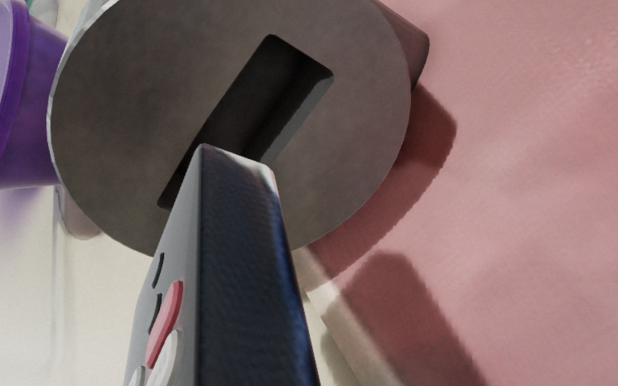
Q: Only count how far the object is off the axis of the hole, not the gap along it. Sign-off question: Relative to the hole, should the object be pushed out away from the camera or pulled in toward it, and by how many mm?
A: In toward the camera, 8.0 mm

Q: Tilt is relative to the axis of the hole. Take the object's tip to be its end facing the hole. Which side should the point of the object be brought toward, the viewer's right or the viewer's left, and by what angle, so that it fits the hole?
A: The viewer's left, 5°

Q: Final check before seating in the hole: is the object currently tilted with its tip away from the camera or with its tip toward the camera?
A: It is tilted with its tip 4° away from the camera.

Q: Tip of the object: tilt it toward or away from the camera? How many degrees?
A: Toward, 4°

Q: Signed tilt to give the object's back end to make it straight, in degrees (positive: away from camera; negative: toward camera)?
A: +4°

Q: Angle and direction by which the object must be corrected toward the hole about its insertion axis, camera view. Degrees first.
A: 11° clockwise

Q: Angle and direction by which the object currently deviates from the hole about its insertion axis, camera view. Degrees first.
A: 11° counterclockwise

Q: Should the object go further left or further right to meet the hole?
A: right

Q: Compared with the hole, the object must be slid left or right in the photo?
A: Right
